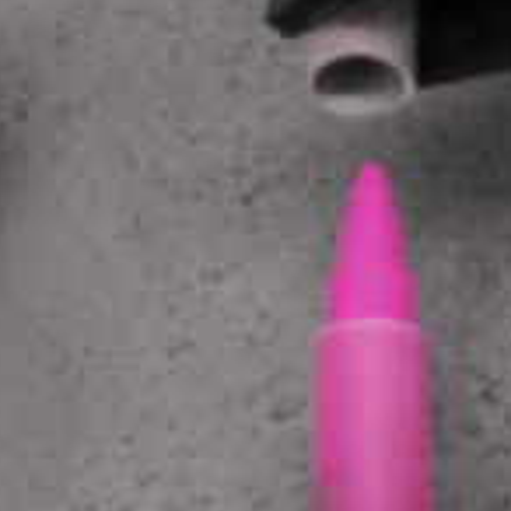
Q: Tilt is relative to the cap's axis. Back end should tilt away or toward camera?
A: toward

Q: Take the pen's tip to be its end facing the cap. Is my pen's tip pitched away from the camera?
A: No.

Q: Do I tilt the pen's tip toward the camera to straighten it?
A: No.

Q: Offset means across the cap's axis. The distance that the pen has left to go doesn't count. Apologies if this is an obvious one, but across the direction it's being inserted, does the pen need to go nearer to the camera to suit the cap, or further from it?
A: nearer

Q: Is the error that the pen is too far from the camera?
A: Yes

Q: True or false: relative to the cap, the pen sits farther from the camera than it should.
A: True

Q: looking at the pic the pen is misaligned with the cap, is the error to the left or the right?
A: to the right
